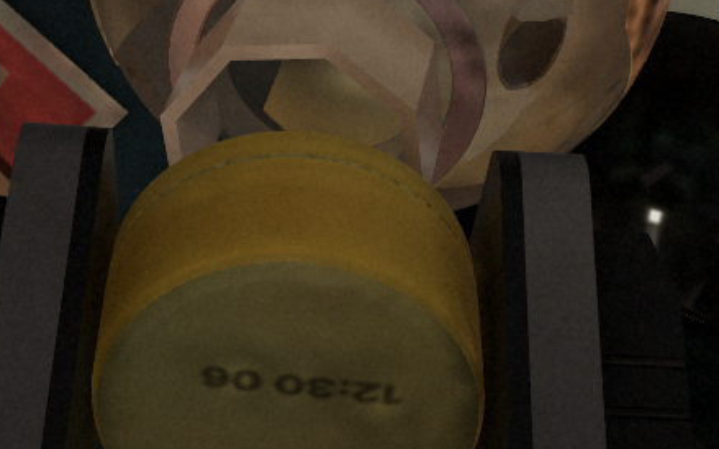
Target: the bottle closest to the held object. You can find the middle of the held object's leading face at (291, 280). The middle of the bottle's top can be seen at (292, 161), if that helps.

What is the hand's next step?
Tilt the held object's tail end 9.6 degrees left, pivoting on its leading end. Shift the held object 3 mm left and 1 mm closer to the camera. Then guide it straight on.
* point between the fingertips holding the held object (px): (294, 264)
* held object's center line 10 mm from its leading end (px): (288, 357)
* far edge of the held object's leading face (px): (245, 410)
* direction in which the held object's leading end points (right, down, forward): [0.05, -0.57, 0.82]
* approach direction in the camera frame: [0.21, -0.54, 0.82]
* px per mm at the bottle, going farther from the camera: 9.3
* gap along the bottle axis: 15 mm
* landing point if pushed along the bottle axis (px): (323, 182)
